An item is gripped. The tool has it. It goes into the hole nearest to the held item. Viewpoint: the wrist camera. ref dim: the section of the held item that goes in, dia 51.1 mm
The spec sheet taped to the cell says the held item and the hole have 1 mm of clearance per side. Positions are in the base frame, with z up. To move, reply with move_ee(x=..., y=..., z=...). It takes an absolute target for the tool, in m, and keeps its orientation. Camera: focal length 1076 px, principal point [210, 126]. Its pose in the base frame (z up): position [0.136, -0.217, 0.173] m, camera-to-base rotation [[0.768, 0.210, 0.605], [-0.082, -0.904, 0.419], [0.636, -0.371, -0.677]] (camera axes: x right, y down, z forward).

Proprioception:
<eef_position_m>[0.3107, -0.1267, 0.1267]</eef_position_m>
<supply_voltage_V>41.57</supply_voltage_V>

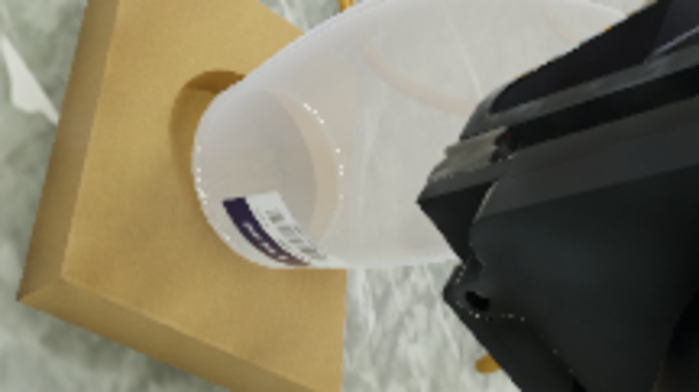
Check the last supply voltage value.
41.57 V
